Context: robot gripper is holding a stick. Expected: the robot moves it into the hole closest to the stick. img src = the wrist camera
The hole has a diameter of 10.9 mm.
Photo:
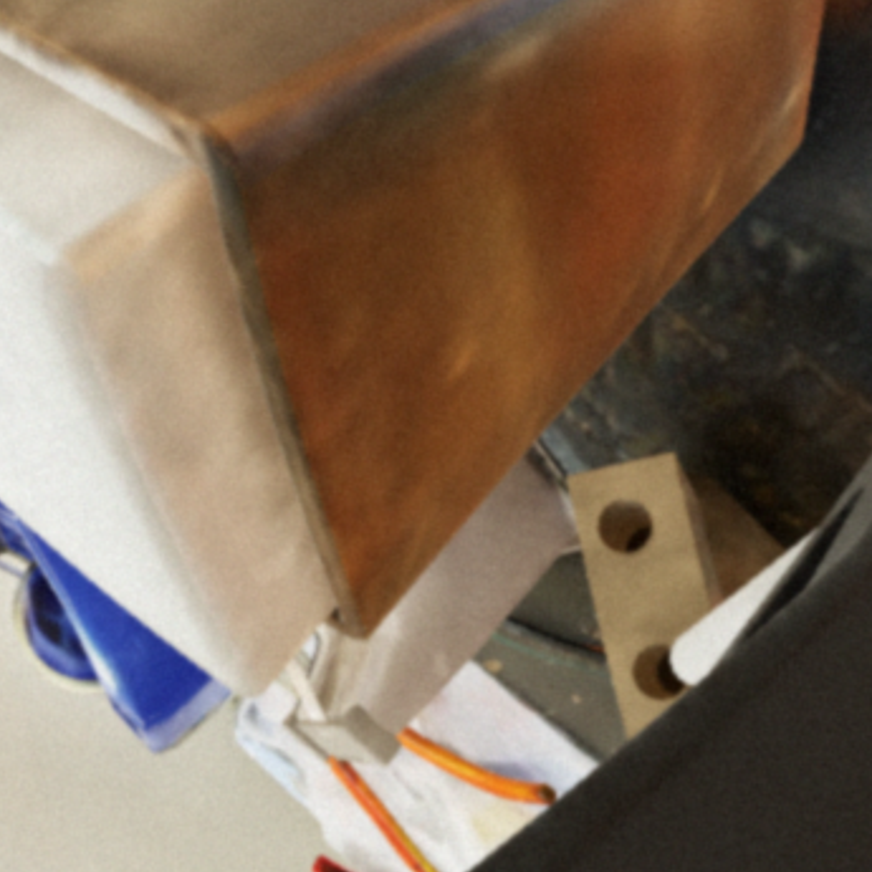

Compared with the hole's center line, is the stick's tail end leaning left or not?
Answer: no
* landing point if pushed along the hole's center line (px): (701, 659)
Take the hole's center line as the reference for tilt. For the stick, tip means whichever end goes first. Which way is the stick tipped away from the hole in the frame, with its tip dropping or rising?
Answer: dropping
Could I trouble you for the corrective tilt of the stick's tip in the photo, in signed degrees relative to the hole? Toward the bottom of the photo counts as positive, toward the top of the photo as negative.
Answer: -8°
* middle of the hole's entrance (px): (660, 672)
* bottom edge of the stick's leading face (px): (697, 686)
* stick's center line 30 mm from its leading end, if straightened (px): (680, 656)
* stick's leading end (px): (697, 659)
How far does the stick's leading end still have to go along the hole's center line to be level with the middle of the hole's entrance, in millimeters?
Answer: Unclear from nearly end-on: about 0 to 15 mm. A look from the side would help.
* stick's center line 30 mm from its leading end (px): (737, 633)
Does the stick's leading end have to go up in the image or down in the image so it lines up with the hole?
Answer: down
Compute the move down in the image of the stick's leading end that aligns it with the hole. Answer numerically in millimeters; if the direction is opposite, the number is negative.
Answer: 2.9
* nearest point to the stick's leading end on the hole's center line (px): (653, 672)
